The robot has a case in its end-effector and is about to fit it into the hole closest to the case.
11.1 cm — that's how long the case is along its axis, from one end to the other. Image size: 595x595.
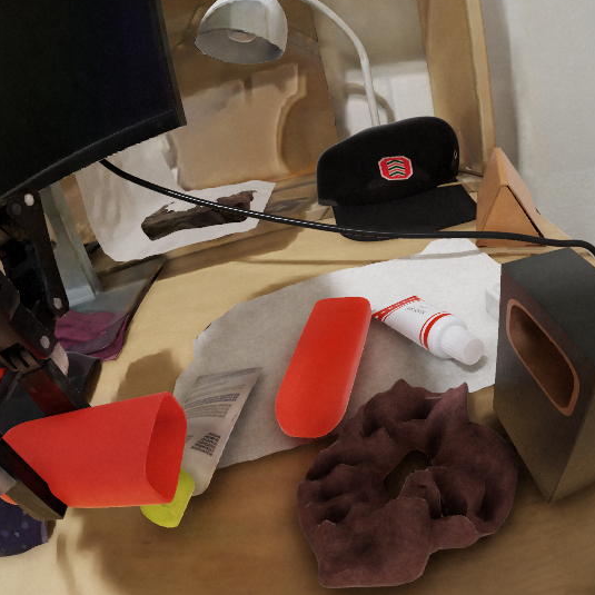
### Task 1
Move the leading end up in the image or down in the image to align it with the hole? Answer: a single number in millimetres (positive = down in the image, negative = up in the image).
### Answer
5.6

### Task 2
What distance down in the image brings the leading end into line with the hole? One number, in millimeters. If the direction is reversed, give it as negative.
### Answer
5.6

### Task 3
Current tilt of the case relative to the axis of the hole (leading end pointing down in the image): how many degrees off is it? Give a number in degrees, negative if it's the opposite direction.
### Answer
3.6

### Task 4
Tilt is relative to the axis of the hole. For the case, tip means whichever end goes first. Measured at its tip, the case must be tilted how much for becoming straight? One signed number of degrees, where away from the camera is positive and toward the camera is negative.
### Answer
+4.1°

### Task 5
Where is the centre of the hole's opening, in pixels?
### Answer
[538, 354]

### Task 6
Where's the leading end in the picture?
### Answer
[167, 445]

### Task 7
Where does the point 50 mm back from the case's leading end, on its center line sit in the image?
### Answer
[72, 457]

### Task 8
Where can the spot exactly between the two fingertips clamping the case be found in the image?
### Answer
[71, 470]

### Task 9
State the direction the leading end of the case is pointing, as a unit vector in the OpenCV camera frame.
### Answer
[0.97, -0.22, 0.04]

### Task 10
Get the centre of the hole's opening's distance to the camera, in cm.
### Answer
14.4 cm

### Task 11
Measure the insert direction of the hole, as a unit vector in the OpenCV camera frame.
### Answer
[0.95, -0.27, 0.13]

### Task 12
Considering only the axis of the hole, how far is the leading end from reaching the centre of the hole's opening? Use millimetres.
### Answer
133.4 mm

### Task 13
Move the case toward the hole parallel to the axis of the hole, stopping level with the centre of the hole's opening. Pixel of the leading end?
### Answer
[534, 339]

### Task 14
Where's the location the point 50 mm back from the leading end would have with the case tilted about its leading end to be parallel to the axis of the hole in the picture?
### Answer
[68, 466]
